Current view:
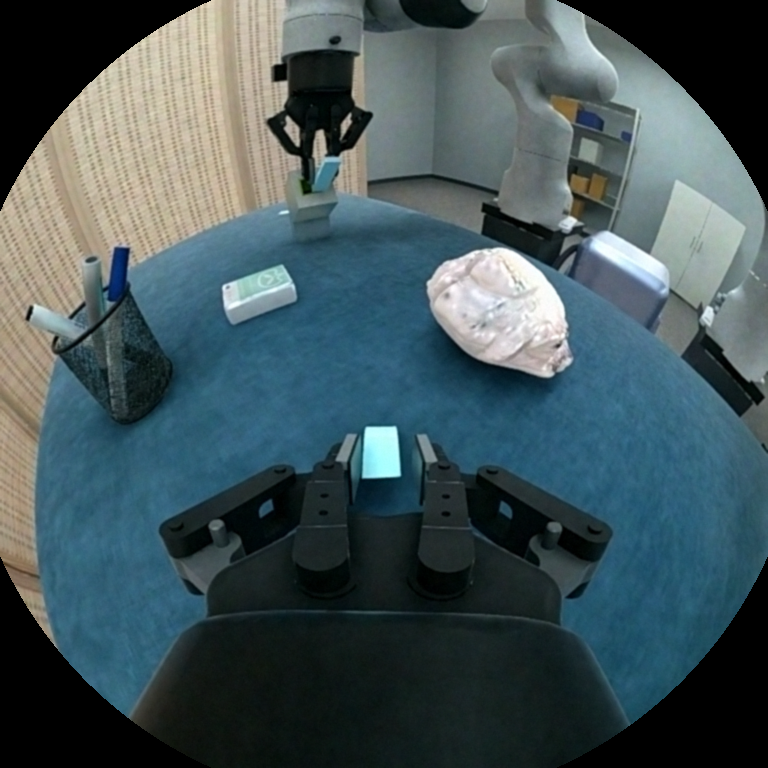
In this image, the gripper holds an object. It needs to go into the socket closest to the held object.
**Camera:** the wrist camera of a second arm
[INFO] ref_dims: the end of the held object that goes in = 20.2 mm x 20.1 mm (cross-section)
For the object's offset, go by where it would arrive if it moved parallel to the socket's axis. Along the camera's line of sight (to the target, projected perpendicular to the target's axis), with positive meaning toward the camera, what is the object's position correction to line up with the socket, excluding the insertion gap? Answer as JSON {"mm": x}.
{"mm": 5}
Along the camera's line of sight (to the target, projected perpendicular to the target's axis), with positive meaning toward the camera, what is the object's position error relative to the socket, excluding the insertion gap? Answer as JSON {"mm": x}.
{"mm": -5}
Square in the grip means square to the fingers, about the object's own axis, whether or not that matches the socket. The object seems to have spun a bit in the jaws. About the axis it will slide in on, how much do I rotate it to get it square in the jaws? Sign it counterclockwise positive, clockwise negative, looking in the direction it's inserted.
9°
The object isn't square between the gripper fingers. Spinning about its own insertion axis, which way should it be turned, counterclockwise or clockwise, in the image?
counterclockwise
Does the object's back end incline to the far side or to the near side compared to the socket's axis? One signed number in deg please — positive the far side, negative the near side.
1
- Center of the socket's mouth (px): (310, 185)
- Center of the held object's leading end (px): (318, 185)
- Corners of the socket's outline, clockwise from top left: (299, 180), (316, 177), (320, 191), (303, 194)
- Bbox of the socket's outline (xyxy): [299, 177, 320, 194]
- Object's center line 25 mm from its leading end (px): (323, 177)
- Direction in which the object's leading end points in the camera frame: [-0.41, -0.17, 0.90]
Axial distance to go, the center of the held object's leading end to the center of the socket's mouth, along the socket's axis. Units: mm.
Unclear from this far: probably 0 to 15 mm. A closer look would settle it.
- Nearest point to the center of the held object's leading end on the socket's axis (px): (310, 185)
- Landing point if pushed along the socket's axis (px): (318, 185)
